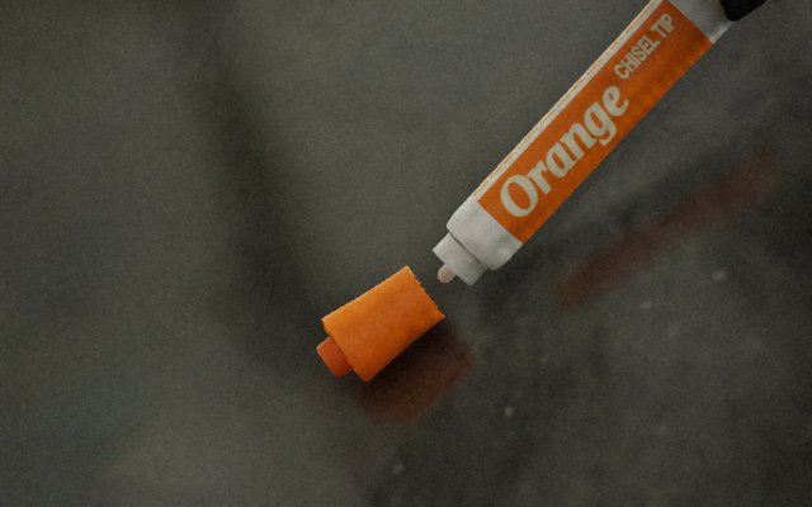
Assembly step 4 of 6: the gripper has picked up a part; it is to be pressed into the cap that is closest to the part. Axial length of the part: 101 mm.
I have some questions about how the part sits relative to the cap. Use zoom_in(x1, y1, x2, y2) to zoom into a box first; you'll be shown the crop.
zoom_in(390, 140, 630, 380)
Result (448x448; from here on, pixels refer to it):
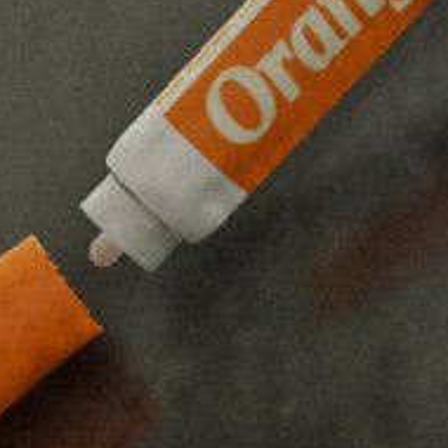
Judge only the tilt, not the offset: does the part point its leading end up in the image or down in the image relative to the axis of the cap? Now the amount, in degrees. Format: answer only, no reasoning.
down, 11°
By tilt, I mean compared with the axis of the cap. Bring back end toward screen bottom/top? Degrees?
Toward screen bottom, 11°
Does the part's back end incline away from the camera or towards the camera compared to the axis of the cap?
towards
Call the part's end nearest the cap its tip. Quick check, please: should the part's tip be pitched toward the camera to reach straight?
Yes
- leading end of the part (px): (94, 262)
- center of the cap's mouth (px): (67, 283)
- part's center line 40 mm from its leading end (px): (311, 30)
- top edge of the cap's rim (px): (35, 239)
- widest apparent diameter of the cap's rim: 106 px
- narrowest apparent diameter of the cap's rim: 2 px
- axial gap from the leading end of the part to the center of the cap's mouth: 4.2 mm
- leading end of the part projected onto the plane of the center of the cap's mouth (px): (66, 282)
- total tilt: 12°
